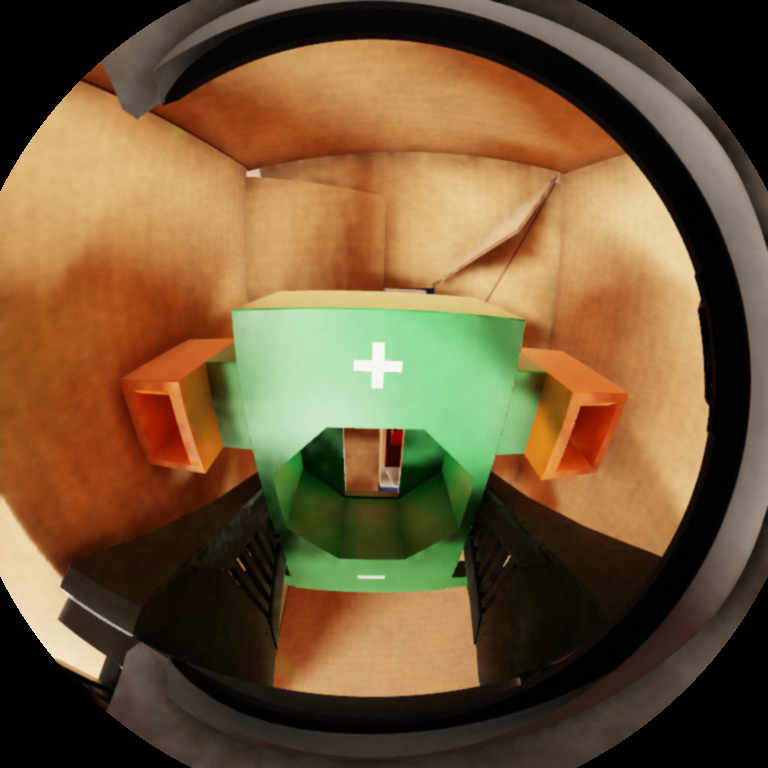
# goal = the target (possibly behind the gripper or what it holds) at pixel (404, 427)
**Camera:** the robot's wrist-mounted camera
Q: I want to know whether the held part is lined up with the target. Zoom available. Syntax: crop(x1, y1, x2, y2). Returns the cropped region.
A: crop(250, 230, 580, 560)
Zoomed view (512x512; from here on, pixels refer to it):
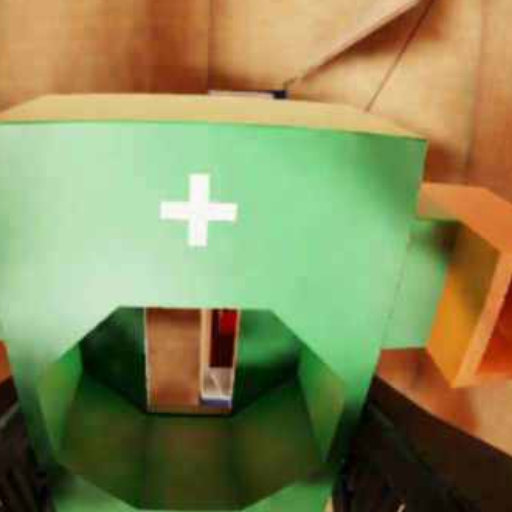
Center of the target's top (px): (239, 305)
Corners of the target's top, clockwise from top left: (212, 228), (276, 229), (261, 369), (206, 369)
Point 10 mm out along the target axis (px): (242, 327)
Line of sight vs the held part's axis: 34°
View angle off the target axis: 31°
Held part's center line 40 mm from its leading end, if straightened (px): (188, 467)
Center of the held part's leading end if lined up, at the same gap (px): (244, 339)
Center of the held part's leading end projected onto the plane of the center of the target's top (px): (191, 293)
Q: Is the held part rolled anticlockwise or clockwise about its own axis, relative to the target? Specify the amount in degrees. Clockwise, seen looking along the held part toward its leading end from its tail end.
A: Clockwise, 1°
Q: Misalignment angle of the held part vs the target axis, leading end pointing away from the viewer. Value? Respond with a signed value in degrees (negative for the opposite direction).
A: -1
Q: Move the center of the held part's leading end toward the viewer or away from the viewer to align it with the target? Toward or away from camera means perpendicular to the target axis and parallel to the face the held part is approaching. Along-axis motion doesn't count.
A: Away
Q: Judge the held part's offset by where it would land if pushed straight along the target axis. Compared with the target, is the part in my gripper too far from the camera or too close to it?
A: It's too close to the camera.
